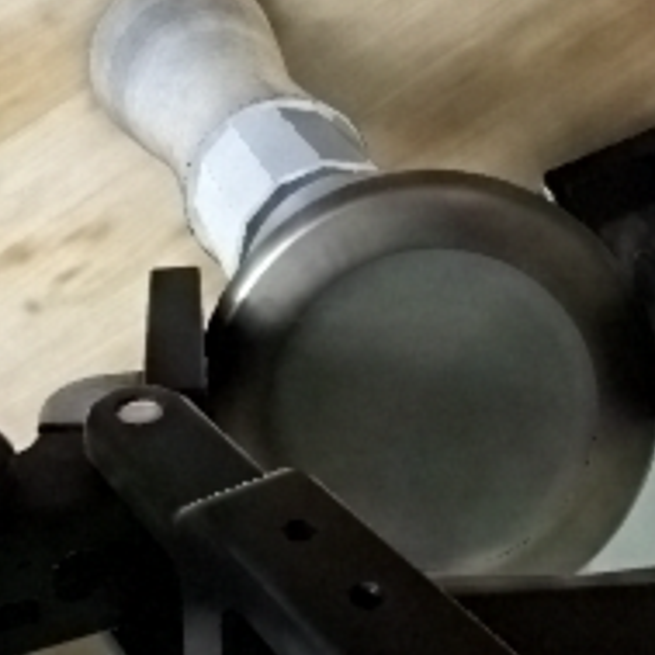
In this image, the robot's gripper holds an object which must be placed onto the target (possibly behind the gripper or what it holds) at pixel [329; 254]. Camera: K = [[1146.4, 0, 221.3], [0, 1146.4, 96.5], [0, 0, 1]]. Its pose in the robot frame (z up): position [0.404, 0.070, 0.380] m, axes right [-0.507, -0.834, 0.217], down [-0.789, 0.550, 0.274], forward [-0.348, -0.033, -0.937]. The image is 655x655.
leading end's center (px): (365, 294)
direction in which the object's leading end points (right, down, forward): [-0.02, -0.08, 1.00]
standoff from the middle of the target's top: 24.5 mm
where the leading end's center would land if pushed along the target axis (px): (326, 243)
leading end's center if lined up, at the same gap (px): (368, 305)
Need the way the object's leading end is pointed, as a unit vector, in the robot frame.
[-0.27, -0.06, -0.96]
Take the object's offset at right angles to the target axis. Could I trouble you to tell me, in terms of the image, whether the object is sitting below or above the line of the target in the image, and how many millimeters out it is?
Above, 2.5 mm
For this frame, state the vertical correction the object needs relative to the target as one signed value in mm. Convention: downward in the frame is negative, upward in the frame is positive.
-2.5 mm
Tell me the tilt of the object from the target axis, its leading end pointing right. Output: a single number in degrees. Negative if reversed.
10.9
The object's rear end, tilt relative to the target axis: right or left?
left
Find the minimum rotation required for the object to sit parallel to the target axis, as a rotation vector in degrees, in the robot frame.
[3, -16, 0]
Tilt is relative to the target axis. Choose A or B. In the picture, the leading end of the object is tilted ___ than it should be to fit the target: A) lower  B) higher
A
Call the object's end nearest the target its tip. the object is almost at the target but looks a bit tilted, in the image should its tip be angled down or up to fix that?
its tip should be angled up.
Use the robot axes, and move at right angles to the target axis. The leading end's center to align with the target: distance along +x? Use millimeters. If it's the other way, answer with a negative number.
-2.5
